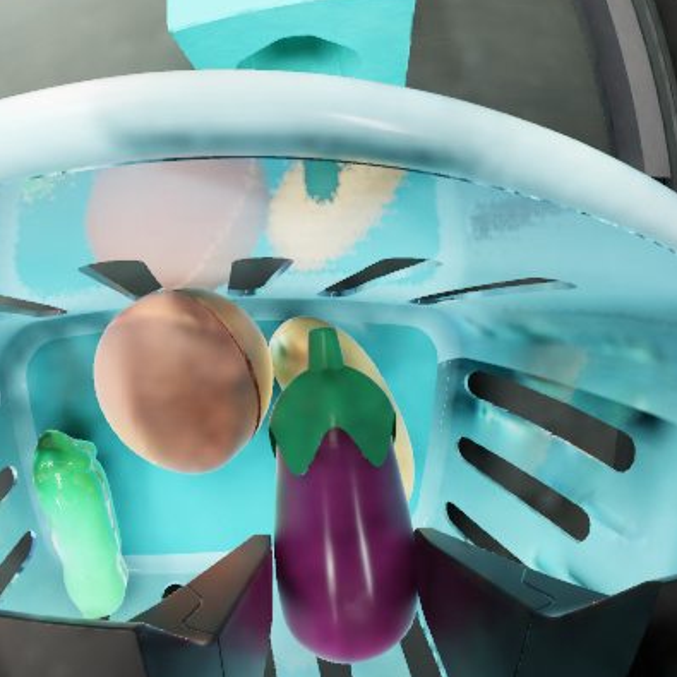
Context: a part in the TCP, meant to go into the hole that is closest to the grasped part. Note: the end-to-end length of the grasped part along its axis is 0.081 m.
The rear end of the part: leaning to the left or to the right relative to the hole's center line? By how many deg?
0 degrees
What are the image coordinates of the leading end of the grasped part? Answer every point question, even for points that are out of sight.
(321, 327)
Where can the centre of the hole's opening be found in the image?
(298, 71)
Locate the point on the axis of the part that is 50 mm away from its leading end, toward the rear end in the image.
(344, 545)
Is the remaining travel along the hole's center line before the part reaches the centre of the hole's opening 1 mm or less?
no
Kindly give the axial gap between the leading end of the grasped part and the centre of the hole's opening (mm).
64.4 mm
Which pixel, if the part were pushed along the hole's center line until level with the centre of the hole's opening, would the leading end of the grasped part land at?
(287, 69)
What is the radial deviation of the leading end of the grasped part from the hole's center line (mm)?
3.0 mm
